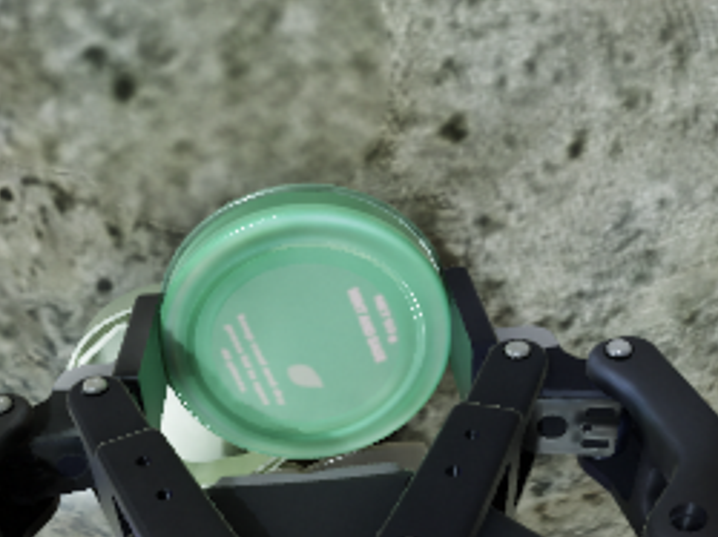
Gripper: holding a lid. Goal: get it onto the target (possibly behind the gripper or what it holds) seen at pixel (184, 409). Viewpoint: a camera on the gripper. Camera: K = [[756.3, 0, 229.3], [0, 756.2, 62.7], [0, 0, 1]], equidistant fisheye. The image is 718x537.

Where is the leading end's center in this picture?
x=304, y=318
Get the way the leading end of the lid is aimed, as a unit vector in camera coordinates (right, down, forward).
[0.07, -0.18, 0.98]
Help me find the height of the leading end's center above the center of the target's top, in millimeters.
3.1
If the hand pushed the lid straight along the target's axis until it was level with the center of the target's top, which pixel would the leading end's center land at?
x=304, y=312
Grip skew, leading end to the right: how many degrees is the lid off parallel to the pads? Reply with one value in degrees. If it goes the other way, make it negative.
0.3
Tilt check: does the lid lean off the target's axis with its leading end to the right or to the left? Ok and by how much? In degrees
0.5 degrees left
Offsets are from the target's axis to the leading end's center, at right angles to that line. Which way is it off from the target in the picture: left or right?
Right
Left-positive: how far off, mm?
-28.4 mm
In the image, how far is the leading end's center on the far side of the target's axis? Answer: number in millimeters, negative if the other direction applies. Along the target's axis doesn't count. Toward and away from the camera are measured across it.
-35.5
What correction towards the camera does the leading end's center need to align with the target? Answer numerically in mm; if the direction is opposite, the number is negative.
-35.5
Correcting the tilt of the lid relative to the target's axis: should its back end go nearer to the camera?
No
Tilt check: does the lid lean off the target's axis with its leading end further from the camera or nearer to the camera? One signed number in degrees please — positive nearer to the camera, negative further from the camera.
-1.6
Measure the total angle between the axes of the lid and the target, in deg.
1.7
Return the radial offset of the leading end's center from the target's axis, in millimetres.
45.5
